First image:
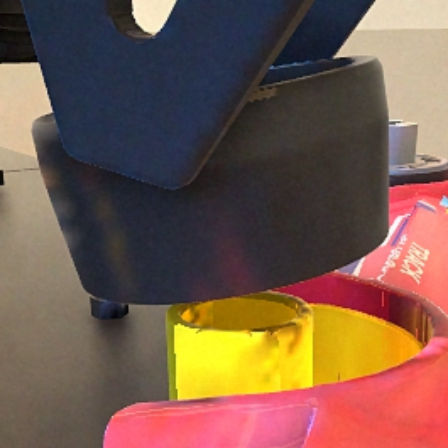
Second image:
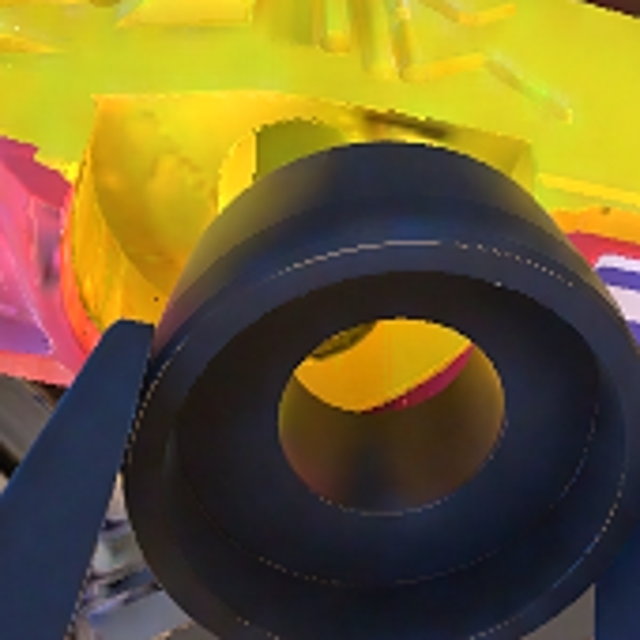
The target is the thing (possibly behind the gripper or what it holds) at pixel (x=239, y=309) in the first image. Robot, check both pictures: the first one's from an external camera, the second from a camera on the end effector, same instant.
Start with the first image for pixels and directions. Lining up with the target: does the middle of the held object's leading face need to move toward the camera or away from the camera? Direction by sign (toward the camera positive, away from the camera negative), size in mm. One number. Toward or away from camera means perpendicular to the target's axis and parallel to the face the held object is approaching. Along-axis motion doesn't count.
+8.6
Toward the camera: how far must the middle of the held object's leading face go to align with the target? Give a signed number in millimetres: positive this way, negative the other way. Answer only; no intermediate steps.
+8.6
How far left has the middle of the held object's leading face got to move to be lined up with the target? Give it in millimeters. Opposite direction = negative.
-0.6
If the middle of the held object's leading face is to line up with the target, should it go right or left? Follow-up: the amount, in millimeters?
0.6 mm right
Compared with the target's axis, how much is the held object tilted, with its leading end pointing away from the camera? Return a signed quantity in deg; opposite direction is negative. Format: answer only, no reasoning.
+1
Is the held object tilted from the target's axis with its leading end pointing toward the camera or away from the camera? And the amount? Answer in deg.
1° away
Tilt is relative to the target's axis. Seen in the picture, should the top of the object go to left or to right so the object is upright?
right
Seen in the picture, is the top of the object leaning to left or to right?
left
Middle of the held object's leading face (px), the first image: (234, 251)
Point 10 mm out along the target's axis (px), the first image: (237, 236)
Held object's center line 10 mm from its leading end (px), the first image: (221, 183)
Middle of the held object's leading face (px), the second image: (380, 327)
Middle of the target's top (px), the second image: (300, 299)
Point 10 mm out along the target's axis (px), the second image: (301, 363)
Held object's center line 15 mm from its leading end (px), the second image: (392, 417)
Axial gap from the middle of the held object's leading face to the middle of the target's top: 5.9 mm
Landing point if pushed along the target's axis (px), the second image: (376, 291)
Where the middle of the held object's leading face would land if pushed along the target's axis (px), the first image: (234, 291)
